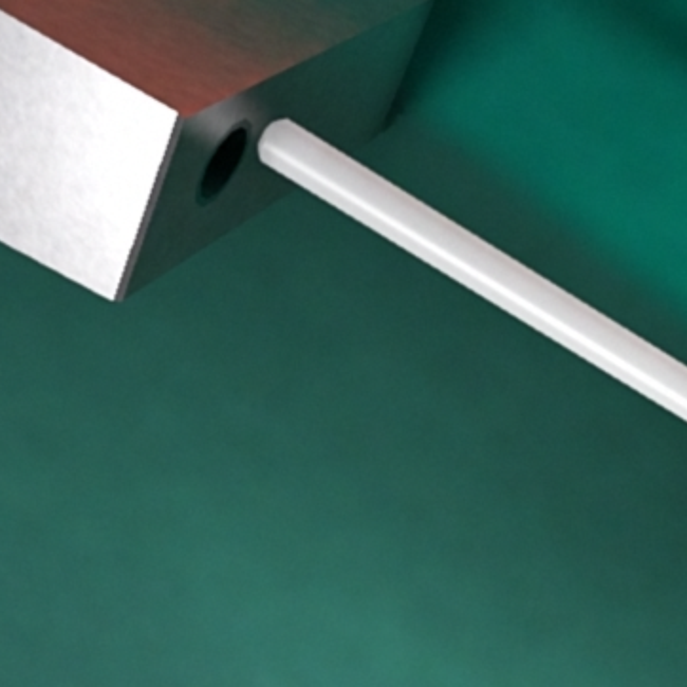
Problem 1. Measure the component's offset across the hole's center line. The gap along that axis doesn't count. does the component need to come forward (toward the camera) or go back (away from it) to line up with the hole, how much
forward, 3.3 mm
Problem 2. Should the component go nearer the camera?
Yes
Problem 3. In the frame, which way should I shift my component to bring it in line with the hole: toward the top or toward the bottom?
bottom
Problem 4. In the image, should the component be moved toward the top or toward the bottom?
Bottom
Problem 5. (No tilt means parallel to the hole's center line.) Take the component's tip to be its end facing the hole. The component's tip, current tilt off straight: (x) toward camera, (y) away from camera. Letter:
y
